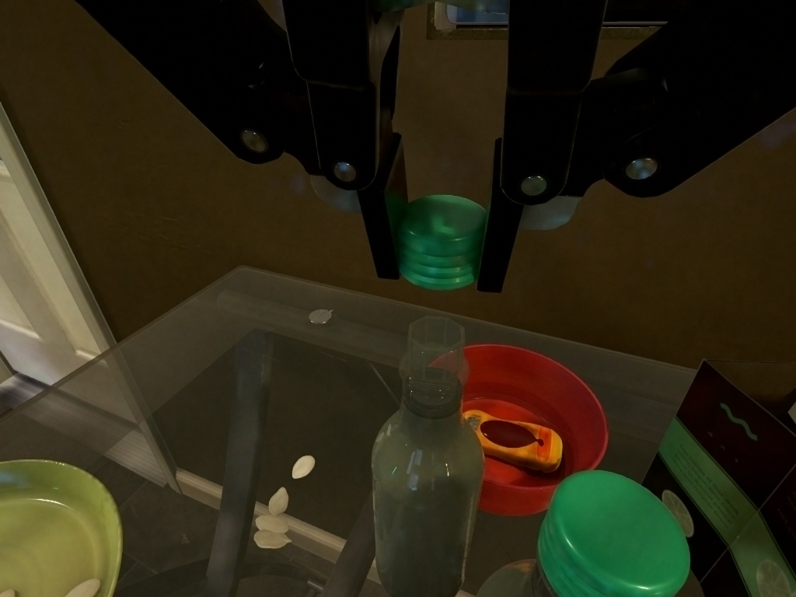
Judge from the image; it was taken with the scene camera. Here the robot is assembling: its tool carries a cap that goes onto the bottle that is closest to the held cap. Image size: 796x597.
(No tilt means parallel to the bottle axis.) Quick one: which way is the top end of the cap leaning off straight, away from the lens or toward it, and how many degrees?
Toward the lens, 8°
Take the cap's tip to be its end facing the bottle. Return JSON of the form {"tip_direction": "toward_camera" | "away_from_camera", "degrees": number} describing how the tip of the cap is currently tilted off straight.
{"tip_direction": "away_from_camera", "degrees": 8}
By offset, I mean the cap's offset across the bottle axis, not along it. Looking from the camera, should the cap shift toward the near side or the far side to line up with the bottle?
Far side
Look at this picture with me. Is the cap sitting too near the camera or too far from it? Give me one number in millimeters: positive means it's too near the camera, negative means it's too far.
+2.3 mm
